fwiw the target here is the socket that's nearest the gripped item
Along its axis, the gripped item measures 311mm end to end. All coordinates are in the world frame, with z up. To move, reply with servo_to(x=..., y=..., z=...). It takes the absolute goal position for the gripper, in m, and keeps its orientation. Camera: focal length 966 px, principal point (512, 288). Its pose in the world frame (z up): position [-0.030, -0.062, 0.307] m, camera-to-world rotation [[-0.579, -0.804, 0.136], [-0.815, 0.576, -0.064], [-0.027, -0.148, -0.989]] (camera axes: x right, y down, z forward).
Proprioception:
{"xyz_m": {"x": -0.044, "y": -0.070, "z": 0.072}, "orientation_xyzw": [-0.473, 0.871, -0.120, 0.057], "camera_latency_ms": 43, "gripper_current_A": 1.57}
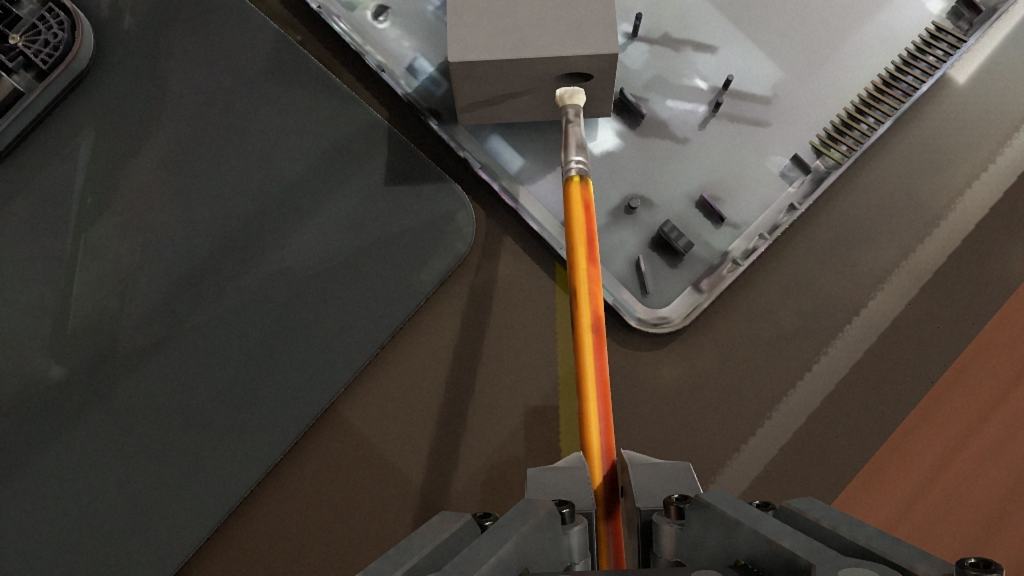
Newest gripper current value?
1.57 A
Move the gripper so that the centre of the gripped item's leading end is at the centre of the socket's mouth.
servo_to(x=-0.041, y=-0.074, z=0.069)
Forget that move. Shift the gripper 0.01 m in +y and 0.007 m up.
servo_to(x=-0.044, y=-0.060, z=0.079)
